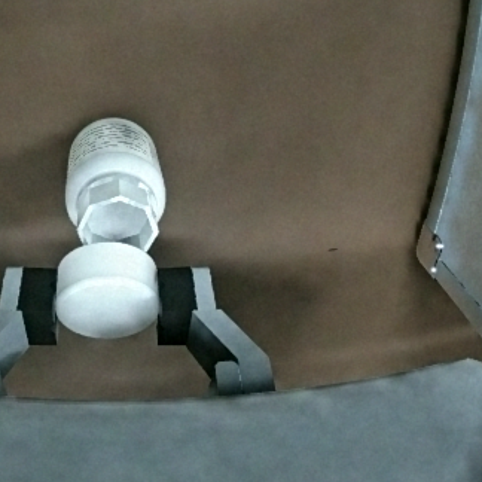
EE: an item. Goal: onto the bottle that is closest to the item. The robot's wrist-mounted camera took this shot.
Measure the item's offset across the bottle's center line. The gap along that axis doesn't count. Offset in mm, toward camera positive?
-11 mm

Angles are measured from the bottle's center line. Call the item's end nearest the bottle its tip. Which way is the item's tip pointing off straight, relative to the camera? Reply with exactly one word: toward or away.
toward

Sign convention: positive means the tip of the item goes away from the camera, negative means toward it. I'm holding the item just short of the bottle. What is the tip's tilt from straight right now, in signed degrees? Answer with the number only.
-13

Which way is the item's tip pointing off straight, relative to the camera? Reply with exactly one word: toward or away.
toward

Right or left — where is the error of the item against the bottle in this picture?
Left

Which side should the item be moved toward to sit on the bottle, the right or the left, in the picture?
right

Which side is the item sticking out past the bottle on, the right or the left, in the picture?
left
